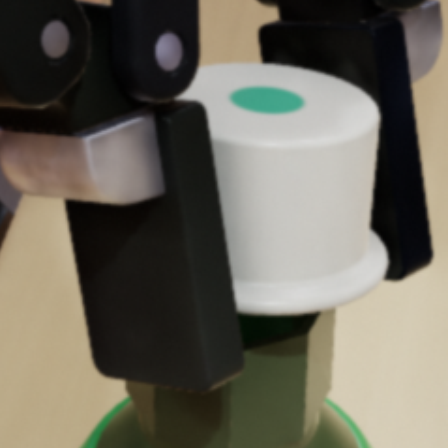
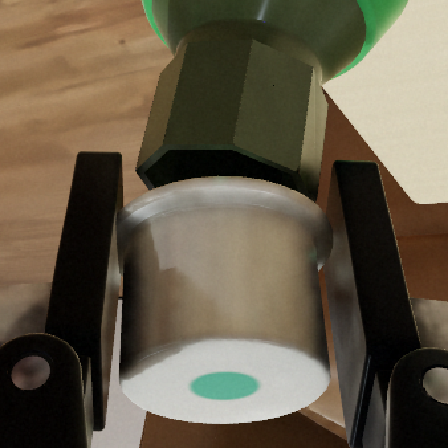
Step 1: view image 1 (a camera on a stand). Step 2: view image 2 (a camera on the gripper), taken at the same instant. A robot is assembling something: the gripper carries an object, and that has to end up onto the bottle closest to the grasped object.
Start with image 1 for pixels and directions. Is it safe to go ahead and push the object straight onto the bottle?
No. Tilt the object's tail end 3° to the left and 14° nearer to the camera, pivoting on its leading end. Shift the object 3.3 mm to the left and 2.3 mm further from the camera. Then slide it straight on.
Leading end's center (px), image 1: [255, 258]
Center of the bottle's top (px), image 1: [230, 285]
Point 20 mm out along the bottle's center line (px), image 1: [232, 169]
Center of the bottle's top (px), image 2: [224, 189]
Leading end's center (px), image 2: [218, 238]
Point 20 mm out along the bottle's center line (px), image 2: [201, 310]
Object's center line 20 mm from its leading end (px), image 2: [224, 362]
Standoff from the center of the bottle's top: 6.7 mm
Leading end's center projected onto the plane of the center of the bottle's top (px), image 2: [225, 201]
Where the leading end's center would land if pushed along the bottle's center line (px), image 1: [254, 296]

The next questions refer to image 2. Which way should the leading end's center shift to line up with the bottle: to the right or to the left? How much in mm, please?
Left, 0.6 mm

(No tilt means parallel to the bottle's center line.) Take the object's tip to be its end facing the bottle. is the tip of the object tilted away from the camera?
yes
